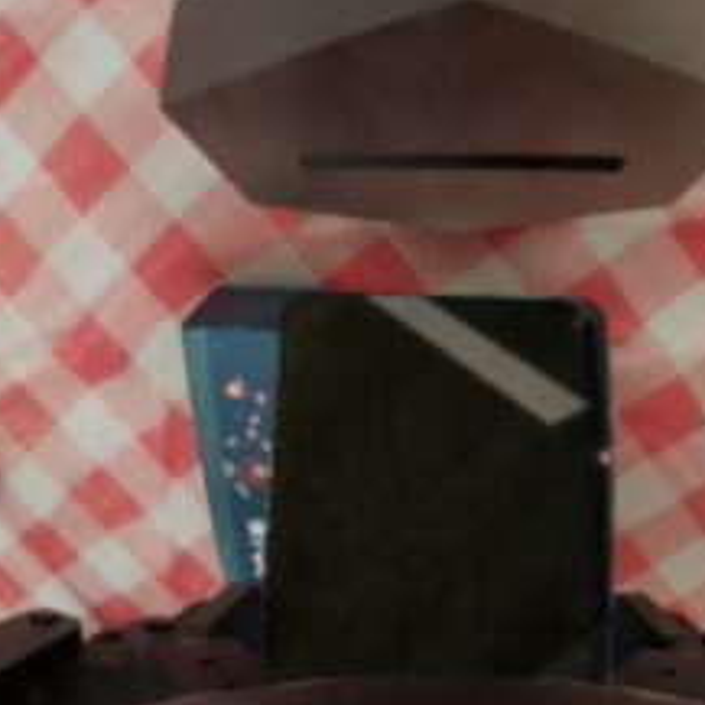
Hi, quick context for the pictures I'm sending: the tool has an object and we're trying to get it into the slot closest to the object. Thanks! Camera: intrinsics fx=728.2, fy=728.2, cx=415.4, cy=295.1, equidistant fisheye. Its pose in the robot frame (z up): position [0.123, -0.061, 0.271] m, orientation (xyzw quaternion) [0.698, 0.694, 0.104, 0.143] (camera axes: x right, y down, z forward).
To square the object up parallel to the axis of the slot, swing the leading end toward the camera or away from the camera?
toward
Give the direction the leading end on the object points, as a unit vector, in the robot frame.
[-0.75, 0.00, -0.67]
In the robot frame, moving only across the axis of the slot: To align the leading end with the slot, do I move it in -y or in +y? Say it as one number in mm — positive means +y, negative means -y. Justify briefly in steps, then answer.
Move right ≈ 5.0 mm, along [0.00, 1.00, 0.00]
Move away from the camera ≈ -0.2 mm, along [0.49, 0.00, -0.87]
y: 5.0 × 1.0 + -0.2 × 0.0 = 5.0 mm
Final answer: 5.0
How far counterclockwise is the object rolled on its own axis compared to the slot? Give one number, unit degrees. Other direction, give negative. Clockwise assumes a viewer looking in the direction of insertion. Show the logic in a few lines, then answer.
Across its leading end, its midline runs from (295, 293) to (589, 298)
Matched to the slot, that would run from (296, 294) to (589, 297)
So it's rolled about 1° clockwise
Final answer: -1
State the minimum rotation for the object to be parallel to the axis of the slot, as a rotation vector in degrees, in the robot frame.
[0, 13, 0]
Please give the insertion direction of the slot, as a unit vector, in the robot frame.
[-0.87, 0.00, -0.49]
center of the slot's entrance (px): (464, 162)
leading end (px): (442, 296)
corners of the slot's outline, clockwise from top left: (296, 155), (630, 157), (620, 172), (305, 170)
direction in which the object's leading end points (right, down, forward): [0.03, -0.93, 0.37]
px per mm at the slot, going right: 4.1
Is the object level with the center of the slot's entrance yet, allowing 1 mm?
no
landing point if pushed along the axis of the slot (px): (443, 162)
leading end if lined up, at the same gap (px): (464, 296)
